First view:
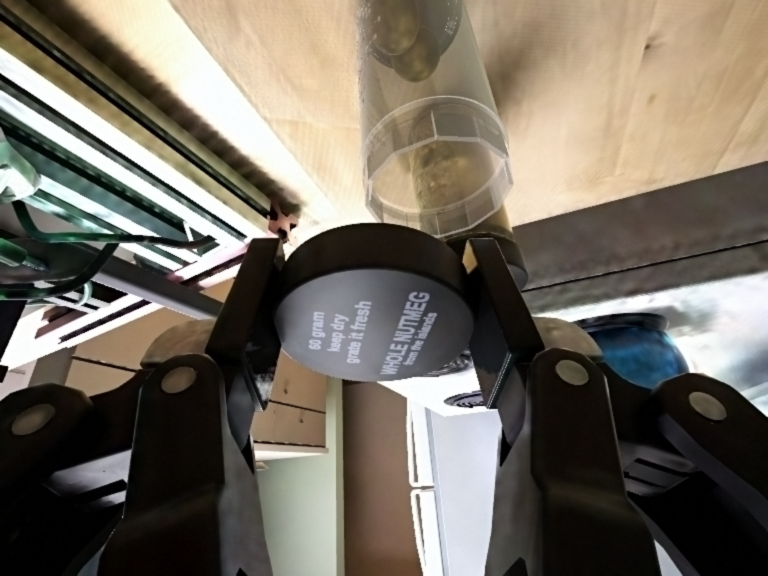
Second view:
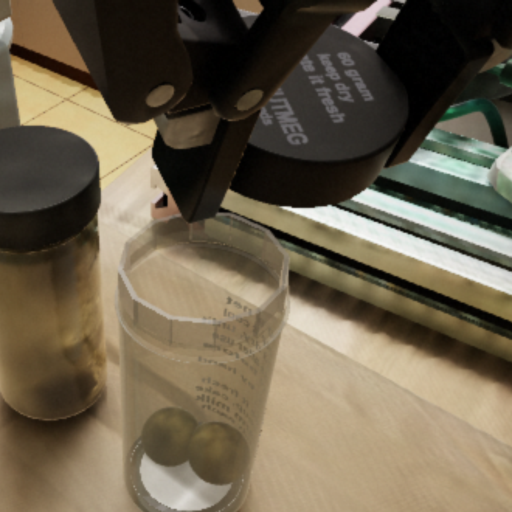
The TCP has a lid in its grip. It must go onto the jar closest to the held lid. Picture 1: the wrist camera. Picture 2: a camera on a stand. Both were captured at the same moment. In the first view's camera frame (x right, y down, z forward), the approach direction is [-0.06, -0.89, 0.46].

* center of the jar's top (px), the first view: (438, 195)
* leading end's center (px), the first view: (375, 294)
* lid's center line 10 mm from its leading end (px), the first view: (374, 325)
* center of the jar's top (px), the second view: (203, 263)
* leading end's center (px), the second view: (279, 129)
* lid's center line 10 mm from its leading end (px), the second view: (292, 94)
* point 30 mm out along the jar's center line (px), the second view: (209, 163)
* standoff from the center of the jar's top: 30.6 mm
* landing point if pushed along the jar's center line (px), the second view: (264, 231)
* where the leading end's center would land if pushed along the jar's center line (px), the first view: (369, 205)
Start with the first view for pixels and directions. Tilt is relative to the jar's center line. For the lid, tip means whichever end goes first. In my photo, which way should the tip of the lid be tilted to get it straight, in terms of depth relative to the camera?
Toward the camera
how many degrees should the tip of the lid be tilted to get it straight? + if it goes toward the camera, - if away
+13°
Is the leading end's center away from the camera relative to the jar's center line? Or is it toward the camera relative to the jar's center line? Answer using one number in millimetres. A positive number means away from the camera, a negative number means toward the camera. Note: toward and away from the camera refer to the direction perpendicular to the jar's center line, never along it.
0.6
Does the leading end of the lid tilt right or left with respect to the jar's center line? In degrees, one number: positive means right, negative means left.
1
